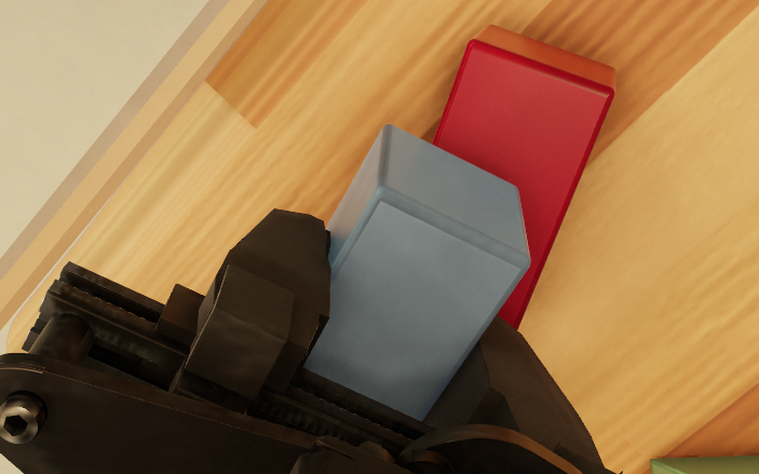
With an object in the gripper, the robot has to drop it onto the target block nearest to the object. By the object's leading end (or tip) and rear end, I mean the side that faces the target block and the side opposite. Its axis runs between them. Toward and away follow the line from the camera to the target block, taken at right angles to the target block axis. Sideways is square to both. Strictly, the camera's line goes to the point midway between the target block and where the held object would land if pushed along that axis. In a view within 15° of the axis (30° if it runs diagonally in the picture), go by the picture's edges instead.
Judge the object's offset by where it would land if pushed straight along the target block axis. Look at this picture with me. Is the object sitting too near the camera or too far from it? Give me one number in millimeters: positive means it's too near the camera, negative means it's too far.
-18.6 mm
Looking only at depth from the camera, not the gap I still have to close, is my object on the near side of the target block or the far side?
It's on the far side.
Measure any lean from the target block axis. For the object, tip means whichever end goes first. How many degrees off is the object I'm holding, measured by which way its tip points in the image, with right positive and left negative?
-14°
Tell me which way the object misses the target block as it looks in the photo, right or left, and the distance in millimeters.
Left, 11.6 millimeters
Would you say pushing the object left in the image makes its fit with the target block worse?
Yes
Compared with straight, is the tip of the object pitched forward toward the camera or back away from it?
The tip is pitched forward toward the camera.
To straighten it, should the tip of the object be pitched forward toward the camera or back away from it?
The tip should be pitched back away from the camera.
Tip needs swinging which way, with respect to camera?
Away from the camera.
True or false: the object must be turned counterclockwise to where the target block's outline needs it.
True
